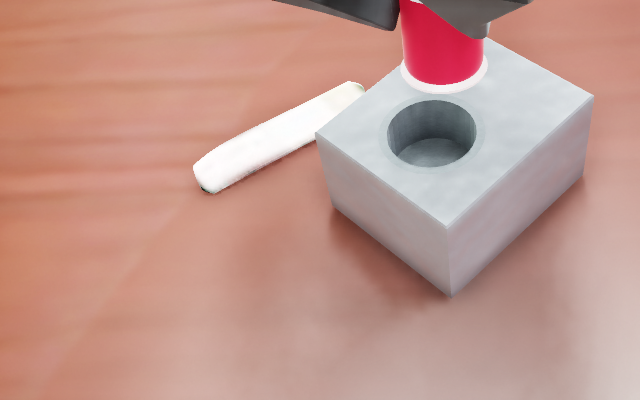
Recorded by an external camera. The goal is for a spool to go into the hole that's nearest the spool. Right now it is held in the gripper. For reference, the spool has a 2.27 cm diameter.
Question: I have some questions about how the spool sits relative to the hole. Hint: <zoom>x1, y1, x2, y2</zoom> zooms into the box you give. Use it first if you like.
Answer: <zoom>350, 0, 560, 210</zoom>
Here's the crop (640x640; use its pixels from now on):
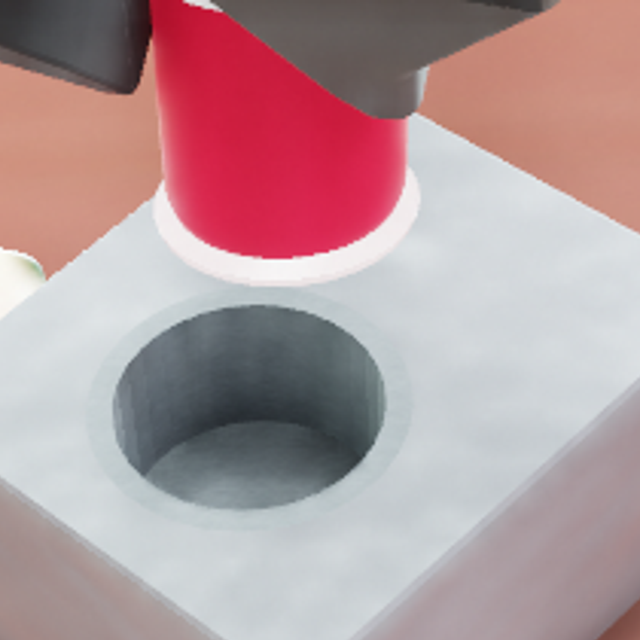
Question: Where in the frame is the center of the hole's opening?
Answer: [247, 404]
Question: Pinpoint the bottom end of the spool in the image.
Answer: [285, 208]
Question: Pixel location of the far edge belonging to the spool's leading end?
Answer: [279, 134]
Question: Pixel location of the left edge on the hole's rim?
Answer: [111, 415]
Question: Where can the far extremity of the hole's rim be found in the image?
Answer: [241, 305]
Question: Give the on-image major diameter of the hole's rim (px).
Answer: 275 px
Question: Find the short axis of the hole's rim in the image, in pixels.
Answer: 204 px
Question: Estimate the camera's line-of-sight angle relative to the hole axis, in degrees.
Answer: 41.5 degrees
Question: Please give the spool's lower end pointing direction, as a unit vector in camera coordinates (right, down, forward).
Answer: [0.13, 0.72, 0.69]
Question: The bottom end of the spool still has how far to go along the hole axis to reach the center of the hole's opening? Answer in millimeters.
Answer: 18.3 mm
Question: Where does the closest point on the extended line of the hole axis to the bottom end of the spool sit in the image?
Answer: [236, 263]
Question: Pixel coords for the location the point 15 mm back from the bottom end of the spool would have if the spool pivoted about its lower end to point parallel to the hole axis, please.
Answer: [278, 76]
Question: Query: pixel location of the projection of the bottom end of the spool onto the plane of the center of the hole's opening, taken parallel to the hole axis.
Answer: [294, 351]
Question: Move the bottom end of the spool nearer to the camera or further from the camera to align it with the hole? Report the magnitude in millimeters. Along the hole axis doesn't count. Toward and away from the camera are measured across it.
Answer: Nearer, 6.0 mm
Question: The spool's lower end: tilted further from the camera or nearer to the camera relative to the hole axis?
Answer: Nearer
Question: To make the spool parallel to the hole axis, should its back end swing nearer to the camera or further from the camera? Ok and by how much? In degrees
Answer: Nearer, 8.8 degrees
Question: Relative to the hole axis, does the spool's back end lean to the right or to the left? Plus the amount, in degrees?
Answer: Right, 1.3 degrees
